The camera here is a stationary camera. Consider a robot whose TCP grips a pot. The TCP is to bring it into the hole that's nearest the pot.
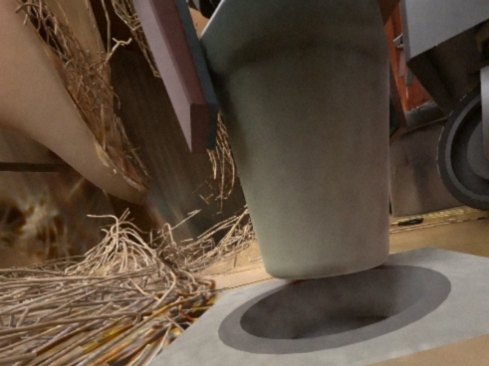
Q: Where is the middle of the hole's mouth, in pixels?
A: [332, 294]
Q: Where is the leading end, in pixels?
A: [328, 266]
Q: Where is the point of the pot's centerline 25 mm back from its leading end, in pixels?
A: [319, 204]
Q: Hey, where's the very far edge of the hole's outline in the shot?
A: [329, 275]
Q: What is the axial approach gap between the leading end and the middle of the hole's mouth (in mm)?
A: 3.9
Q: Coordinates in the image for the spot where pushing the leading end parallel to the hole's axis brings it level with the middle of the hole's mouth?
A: [330, 275]
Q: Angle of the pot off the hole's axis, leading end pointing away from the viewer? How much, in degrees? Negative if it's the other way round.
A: -3
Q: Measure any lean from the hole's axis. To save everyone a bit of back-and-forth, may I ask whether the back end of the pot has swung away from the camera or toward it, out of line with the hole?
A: Away
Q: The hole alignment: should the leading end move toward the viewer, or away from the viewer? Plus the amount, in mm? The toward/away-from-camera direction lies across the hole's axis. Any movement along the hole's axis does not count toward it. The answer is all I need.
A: 26.6 mm toward
